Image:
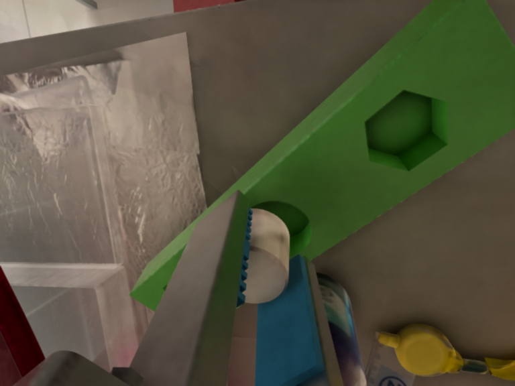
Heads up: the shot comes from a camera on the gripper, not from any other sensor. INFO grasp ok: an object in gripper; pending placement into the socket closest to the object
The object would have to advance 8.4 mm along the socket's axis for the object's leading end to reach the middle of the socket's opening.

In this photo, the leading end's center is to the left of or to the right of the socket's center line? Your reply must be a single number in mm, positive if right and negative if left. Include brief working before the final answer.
Leading end at [256, 236], socket at [276, 230]
Gap along the axis ≈ 8.4 mm
Pushed straight in, it lands at [258, 224]
Its miss has a component of 18.0 px left
Scale that way ≈ 2.32 px/mm
Offset = 18.0 / 2.32 = 7.8 mm
So: -7.8
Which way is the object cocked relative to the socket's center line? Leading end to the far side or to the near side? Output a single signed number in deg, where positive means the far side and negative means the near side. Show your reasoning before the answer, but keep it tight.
Leading end at [256, 236]
20 mm back along its center line: [250, 271]
If it were straight, that would be at [250, 272]
The difference has a component of 0.2 px to the near side
At about 2.07 px/mm, that's 0.2 / 2.07 = 0.1 mm
Its tail end leans asin(0.1 / 20) = 0° that way
So: 0
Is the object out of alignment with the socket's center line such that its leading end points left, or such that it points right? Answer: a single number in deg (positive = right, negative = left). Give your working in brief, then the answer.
Leading end at [256, 236]
20 mm back along its center line: [250, 271]
If it were straight, that would be at [250, 272]
The difference has a component of 0.3 px left
At about 2.86 px/mm, that's 0.3 / 2.86 = 0.1 mm
Its tail end leans asin(0.1 / 20) = 0° that way
So: 0
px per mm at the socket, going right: 2.3
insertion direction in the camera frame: [0.11, -0.50, 0.86]
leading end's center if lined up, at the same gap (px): [275, 243]
